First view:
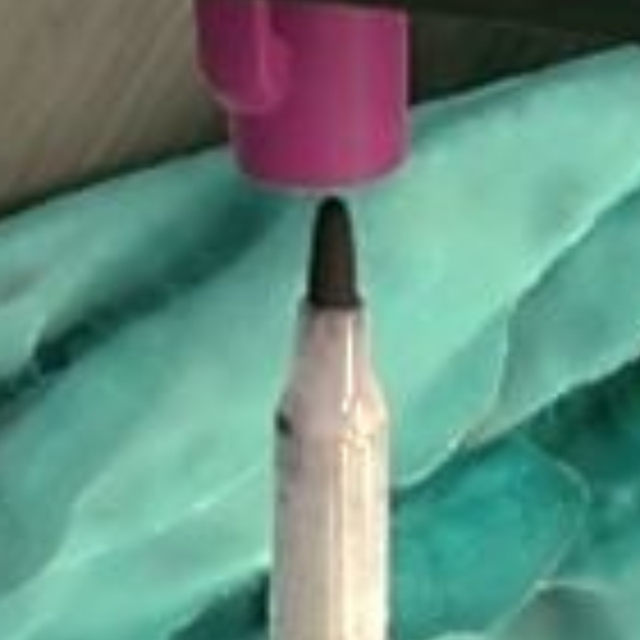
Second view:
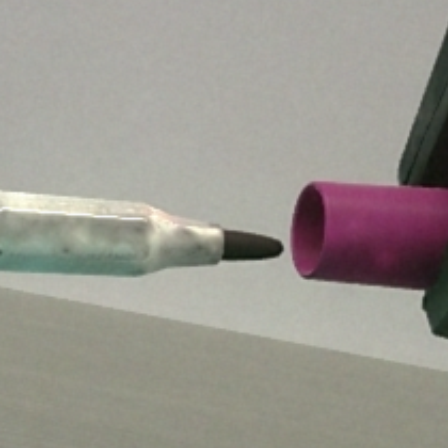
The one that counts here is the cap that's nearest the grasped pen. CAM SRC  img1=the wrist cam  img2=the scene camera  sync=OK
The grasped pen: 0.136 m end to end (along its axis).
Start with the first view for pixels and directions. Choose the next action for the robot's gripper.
Swing the grasped pen's tail end 3° right, pivoting on its leading end. Move the grasped pen 2.8 mm to the near side. Then guide it straight in.
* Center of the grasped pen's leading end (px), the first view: (333, 196)
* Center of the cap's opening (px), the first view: (320, 161)
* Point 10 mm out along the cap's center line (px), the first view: (328, 305)
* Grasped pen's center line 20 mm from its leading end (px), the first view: (330, 463)
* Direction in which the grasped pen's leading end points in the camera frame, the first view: [0.01, -0.79, -0.62]
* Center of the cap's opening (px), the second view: (308, 230)
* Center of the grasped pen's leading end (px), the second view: (283, 248)
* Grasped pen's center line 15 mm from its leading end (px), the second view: (150, 240)
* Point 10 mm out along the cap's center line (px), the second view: (222, 223)
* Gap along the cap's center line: 3.5 mm
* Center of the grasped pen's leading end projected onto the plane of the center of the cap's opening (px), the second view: (312, 251)
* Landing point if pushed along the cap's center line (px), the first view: (330, 146)
